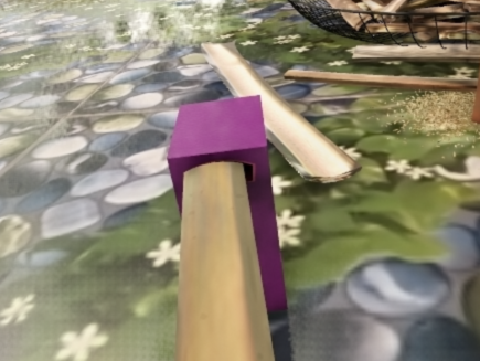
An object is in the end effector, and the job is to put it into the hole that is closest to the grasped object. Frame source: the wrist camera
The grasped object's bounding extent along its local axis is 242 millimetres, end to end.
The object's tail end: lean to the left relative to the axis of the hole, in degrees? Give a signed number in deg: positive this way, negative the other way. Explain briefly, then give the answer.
Leading end at x=213, y=170
50 mm back along its center line: x=218, y=253
If it were straight, that would be at x=208, y=251
The difference has a component of 10.6 px to the right
At about 3.49 px/mm, that's 10.6 / 3.49 = 3.0 mm
Its tail end leans asin(3.0 / 50) = 3° that way, so its leading end points to the left
Final answer: -3
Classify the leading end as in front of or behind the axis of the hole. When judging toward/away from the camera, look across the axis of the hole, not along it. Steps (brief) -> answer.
Leading end at x=213, y=170, hole at x=219, y=173
Gap along the axis ≈ 2.0 mm
Pushed straight in, it lands at x=214, y=168
Its miss has a component of 4.7 px toward the viewer
Scale that way ≈ 2.35 px/mm
Offset = 4.7 / 2.35 = 2.0 mm
Final answer: in front
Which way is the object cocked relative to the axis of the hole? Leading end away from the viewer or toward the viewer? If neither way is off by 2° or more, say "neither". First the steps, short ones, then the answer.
Leading end at x=213, y=170
50 mm back along its center line: x=218, y=253
If it were straight, that would be at x=208, y=251
The difference has a component of 0.8 px away from the viewer
At about 2.81 px/mm, that's 0.8 / 2.81 = 0.3 mm
Its tail end leans asin(0.3 / 50) = 0° that way
Final answer: neither
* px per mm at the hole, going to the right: 2.7
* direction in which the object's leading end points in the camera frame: [-0.10, -0.49, 0.86]
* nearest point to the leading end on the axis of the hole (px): x=219, y=175
